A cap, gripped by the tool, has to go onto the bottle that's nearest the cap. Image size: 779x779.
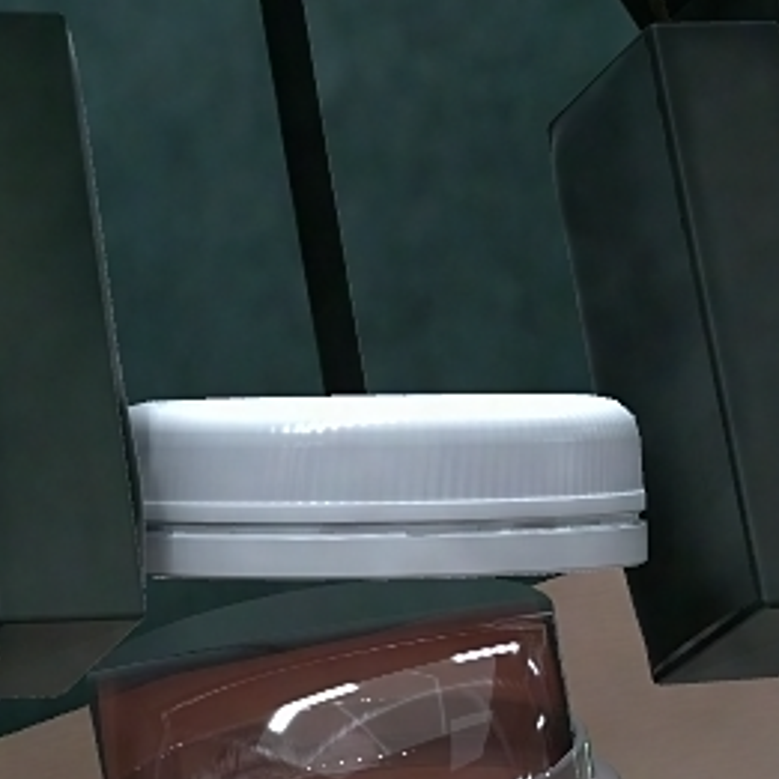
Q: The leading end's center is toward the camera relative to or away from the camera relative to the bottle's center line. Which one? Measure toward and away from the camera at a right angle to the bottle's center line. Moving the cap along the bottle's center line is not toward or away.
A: Toward

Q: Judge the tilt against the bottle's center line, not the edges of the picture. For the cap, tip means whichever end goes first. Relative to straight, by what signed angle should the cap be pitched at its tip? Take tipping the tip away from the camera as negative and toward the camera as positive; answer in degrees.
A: -11°

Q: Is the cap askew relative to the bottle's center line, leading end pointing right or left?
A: Left
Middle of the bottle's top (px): [319, 641]
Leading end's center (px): [372, 566]
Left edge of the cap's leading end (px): [98, 570]
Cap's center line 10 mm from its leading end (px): [370, 429]
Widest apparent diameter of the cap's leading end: 547 px
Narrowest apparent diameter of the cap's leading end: 26 px
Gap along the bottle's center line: 6.1 mm
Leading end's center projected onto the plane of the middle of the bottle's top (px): [385, 646]
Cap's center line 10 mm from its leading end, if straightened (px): [351, 434]
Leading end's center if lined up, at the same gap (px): [306, 562]
